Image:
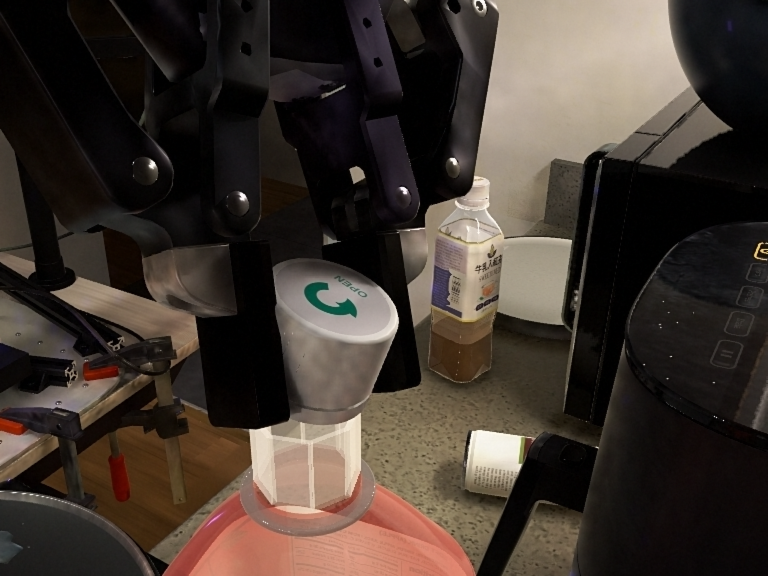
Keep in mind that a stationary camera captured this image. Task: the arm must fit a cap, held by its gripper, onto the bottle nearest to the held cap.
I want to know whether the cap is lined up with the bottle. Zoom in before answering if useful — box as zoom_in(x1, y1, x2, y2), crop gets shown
zoom_in(140, 210, 410, 480)
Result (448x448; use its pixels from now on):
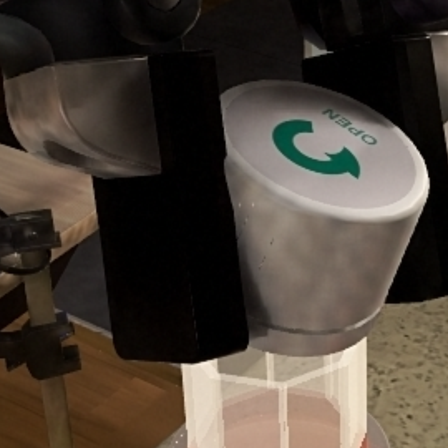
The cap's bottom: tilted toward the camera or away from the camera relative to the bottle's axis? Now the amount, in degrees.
Away, 7 degrees
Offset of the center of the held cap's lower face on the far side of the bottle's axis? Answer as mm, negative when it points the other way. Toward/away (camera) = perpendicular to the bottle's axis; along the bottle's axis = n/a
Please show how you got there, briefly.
Bottom at (271, 275), bottle at (273, 330)
Gap along the axis ≈ 9.4 mm
Pushed straight on, it lands at (272, 331)
Its miss has a component of 1.0 px toward the camera
Scale that way ≈ 4.2 px/mm
Offset = 1.0 / 4.2 = 0.2 mm
Final answer: -0.2
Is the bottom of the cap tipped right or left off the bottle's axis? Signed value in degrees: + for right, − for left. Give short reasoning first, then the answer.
Bottom at (271, 275)
20 mm back along its center line: (314, 162)
If it were straight, that would be at (267, 147)
The difference has a component of 46.3 px right
At about 7.68 px/mm, that's 46.3 / 7.68 = 6.0 mm
Its back end leans asin(6.0 / 20) = 17° that way, so its bottom points left
Final answer: -17
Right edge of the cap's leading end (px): (379, 298)
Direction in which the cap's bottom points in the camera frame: [-0.34, 0.80, 0.50]
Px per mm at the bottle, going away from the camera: 4.2
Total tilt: 19 degrees
